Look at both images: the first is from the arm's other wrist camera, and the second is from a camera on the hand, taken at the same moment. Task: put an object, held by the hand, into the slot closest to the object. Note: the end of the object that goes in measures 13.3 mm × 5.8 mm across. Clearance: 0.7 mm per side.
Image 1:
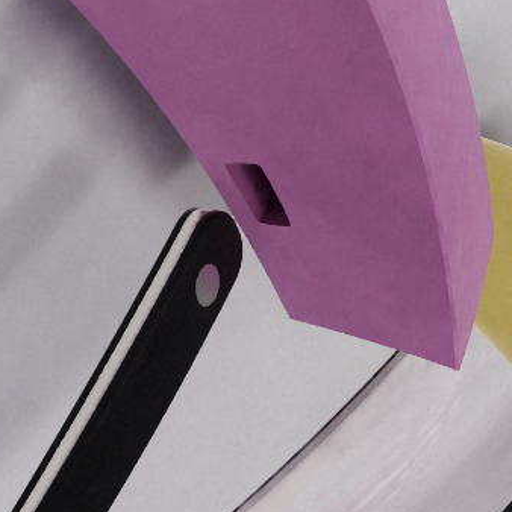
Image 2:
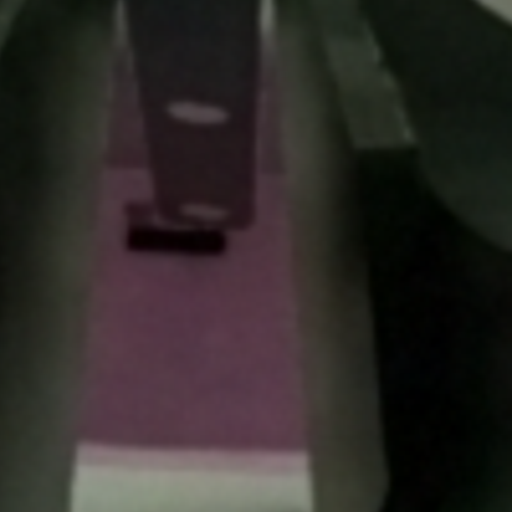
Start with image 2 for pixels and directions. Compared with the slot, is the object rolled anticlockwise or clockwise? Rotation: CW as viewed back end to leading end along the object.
clockwise
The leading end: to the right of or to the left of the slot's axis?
right
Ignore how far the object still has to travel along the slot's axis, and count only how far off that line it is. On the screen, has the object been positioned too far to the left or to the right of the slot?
It has been positioned too far to the right.
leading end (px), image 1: (223, 219)
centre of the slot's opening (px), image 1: (259, 195)
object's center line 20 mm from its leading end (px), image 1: (169, 322)
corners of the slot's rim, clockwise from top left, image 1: (222, 162), (260, 163), (293, 227), (257, 223)
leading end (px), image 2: (207, 211)
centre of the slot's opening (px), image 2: (173, 228)
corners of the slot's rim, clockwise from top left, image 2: (121, 200), (227, 204), (225, 255), (118, 251)
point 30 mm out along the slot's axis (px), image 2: (167, 177)
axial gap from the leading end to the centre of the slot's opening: 10.1 mm
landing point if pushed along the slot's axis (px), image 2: (207, 227)
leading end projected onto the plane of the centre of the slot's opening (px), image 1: (246, 174)
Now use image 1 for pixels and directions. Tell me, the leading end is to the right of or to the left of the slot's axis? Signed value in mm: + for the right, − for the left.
-3.3
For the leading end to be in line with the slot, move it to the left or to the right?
right
